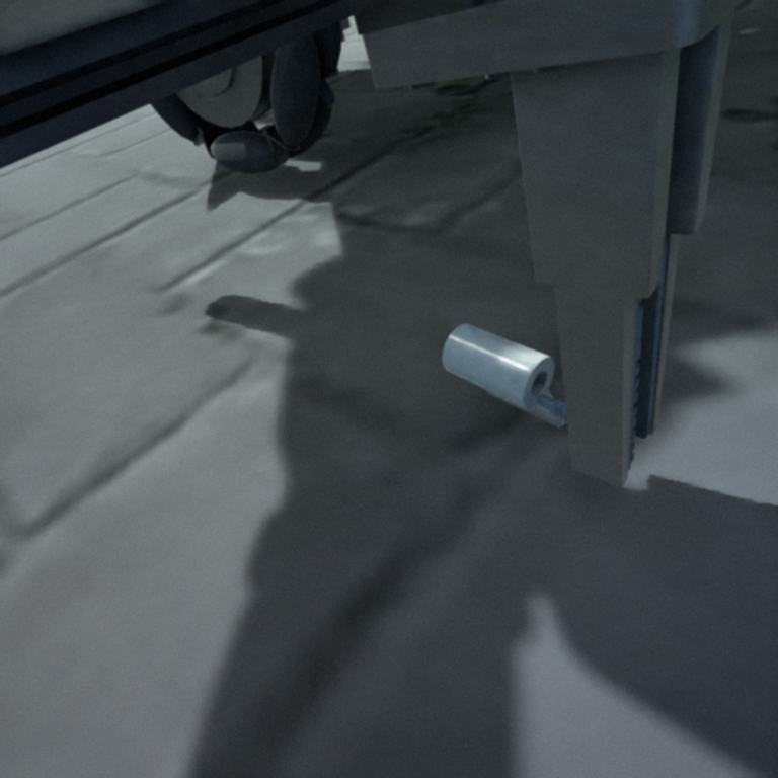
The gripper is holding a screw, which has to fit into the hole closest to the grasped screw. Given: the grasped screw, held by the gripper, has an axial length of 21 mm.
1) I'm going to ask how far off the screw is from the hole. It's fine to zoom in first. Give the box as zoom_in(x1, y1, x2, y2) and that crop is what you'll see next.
zoom_in(470, 340, 580, 450)
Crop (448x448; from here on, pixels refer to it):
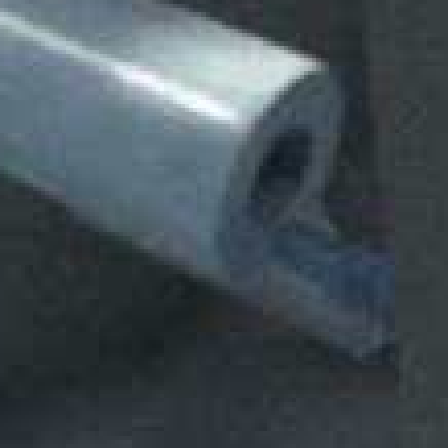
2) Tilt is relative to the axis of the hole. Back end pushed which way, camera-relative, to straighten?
Toward the camera.
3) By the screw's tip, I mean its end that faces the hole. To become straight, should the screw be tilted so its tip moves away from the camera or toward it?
It should be tilted so its tip moves away from the camera.
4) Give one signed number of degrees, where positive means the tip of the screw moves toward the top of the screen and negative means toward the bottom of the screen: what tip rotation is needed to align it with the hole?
-5
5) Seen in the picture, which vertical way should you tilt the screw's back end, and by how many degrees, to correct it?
Up, 5°
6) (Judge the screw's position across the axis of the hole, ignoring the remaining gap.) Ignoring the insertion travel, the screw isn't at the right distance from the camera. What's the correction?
Bring it closer to the camera.
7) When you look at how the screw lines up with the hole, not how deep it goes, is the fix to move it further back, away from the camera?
No
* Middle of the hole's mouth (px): (280,174)
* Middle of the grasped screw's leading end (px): (266,230)
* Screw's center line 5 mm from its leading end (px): (332,267)
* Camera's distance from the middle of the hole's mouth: 14.2 cm
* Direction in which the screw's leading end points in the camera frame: [-0.73, -0.48, 0.49]
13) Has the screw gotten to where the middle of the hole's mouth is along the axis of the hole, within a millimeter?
Yes
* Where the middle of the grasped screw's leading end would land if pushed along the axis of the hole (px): (266,230)
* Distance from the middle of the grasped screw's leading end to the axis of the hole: 4 mm
